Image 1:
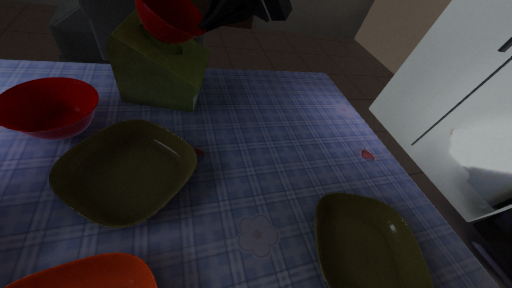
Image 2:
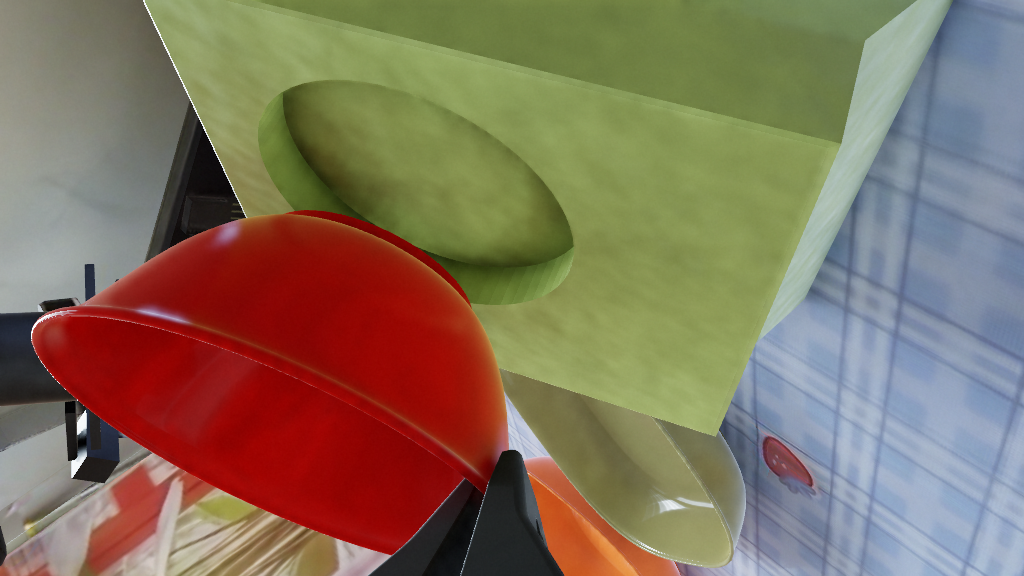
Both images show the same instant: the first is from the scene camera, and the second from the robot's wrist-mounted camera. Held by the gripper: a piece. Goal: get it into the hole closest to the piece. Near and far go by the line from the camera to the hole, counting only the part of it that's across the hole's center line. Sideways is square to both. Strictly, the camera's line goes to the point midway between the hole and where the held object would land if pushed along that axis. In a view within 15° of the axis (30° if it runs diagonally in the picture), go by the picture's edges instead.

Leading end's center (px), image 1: (160, 30)
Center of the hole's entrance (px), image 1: (163, 36)
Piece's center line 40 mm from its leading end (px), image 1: (170, 9)
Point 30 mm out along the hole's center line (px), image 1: (171, 22)
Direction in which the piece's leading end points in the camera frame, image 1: [-0.66, 0.49, 0.58]
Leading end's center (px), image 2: (369, 282)
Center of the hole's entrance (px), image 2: (413, 207)
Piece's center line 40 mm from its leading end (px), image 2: (294, 427)
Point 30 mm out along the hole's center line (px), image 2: (358, 311)
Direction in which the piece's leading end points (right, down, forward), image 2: [0.33, -0.81, 0.49]
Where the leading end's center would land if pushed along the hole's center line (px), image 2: (393, 236)
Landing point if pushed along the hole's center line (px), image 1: (156, 37)
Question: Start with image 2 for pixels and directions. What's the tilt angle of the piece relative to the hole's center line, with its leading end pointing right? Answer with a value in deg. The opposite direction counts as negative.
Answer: 0
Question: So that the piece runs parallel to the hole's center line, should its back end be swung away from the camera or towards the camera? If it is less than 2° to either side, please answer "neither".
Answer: neither
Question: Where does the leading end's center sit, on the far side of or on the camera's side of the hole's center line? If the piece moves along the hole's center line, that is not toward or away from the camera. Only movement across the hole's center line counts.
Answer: Far side
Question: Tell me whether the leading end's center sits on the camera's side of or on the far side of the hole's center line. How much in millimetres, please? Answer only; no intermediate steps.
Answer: Far side, 17.1 mm
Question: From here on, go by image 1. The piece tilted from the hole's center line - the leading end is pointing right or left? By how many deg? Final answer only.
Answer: Left, 1°
